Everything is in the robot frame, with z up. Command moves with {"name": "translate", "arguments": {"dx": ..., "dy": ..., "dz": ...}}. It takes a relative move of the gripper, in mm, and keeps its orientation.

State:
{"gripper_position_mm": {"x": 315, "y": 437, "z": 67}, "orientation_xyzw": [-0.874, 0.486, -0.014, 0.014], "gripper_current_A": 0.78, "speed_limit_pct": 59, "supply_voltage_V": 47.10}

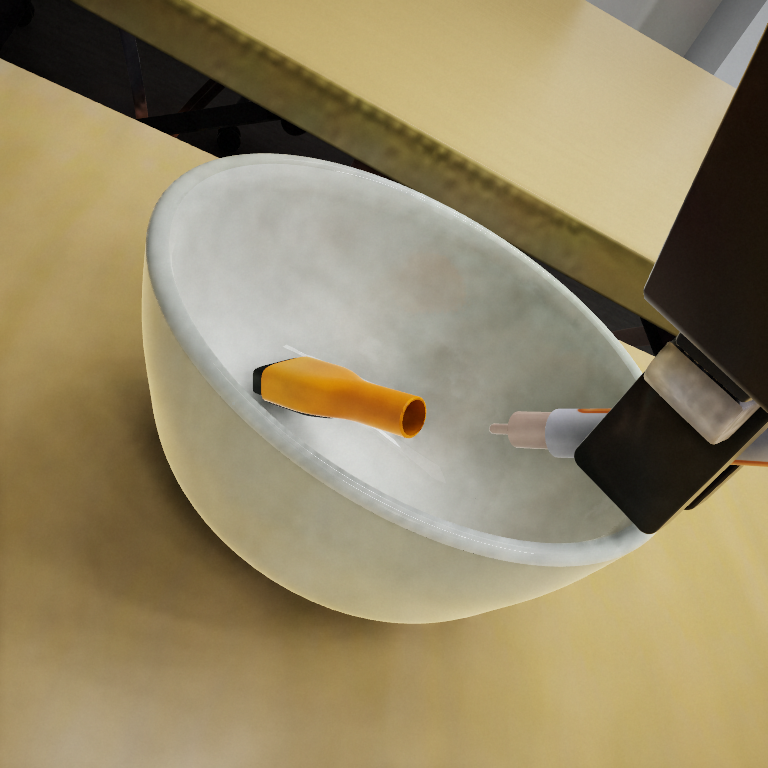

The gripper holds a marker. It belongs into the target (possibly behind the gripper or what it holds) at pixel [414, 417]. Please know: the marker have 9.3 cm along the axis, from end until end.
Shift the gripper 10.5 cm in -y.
{"name": "translate", "arguments": {"dx": 0, "dy": -105, "dz": 0}}
